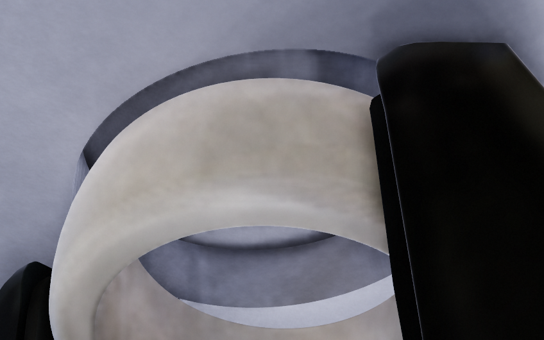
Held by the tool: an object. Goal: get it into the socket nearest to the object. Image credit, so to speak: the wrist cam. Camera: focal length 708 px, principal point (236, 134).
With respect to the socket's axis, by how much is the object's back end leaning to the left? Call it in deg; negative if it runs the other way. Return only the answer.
6.4

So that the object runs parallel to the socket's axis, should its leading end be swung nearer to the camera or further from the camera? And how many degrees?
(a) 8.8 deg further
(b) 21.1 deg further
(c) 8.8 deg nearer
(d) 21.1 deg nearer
c

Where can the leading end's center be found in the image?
(276, 232)

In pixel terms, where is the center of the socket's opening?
(274, 204)

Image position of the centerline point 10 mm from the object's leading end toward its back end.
(273, 307)

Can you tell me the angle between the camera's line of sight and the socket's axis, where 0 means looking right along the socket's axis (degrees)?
51.7 deg

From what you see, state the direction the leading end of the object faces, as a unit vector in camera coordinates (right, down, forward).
[0.07, -0.61, 0.79]

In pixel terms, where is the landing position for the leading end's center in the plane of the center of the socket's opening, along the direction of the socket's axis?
(272, 204)

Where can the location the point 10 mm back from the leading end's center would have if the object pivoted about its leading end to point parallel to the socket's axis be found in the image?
(286, 315)
